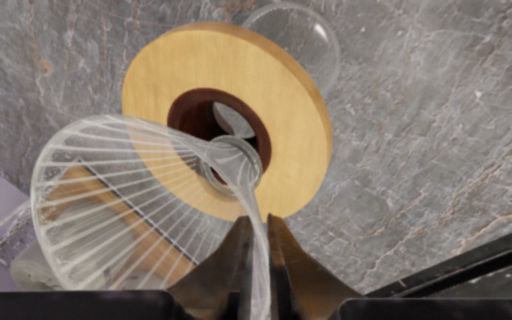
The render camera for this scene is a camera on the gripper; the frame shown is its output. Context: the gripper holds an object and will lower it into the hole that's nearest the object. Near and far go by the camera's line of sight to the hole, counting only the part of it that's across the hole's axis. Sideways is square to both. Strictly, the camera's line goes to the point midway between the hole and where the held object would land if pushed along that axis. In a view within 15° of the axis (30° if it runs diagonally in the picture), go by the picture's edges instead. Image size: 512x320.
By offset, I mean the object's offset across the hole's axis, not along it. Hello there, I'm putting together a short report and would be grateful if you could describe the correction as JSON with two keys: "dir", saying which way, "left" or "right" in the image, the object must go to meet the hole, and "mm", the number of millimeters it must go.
{"dir": "left", "mm": 14}

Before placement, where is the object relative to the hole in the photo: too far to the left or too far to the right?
It's too far to the right.

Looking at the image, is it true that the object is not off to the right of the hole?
No

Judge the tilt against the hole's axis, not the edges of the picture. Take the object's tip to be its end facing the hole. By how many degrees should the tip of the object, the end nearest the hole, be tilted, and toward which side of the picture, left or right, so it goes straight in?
7.5° to the left

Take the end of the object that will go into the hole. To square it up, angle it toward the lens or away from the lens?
Toward the lens
